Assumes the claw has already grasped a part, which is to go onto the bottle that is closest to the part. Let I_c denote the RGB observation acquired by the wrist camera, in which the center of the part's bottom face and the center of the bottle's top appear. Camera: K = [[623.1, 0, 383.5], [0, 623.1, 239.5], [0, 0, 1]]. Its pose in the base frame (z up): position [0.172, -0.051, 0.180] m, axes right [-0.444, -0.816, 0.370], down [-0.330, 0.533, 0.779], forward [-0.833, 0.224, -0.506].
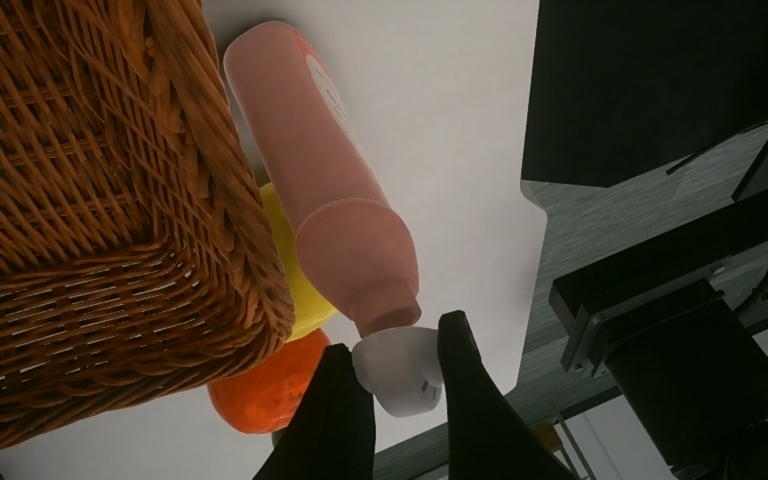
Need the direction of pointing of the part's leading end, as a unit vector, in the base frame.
[-0.11, -0.25, -0.96]
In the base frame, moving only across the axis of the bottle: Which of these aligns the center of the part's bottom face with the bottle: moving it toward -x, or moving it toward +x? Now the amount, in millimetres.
+x, 1.7 mm
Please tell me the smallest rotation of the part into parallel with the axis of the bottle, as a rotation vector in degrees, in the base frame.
[14, -6, 0]
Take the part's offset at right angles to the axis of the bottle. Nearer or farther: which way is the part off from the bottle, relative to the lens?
Farther
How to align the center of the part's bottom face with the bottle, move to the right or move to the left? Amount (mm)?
left, 0.2 mm
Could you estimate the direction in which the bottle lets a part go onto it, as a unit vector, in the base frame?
[0.00, 0.00, -1.00]
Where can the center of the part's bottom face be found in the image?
x=401, y=345
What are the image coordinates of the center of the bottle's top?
x=391, y=324
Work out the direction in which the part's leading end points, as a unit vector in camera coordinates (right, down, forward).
[-0.10, -0.85, 0.52]
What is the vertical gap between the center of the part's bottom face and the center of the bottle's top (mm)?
6.5 mm
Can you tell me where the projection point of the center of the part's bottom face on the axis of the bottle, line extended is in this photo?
x=399, y=343
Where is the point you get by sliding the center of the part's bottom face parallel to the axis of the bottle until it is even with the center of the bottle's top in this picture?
x=392, y=326
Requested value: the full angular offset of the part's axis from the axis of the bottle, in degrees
16°
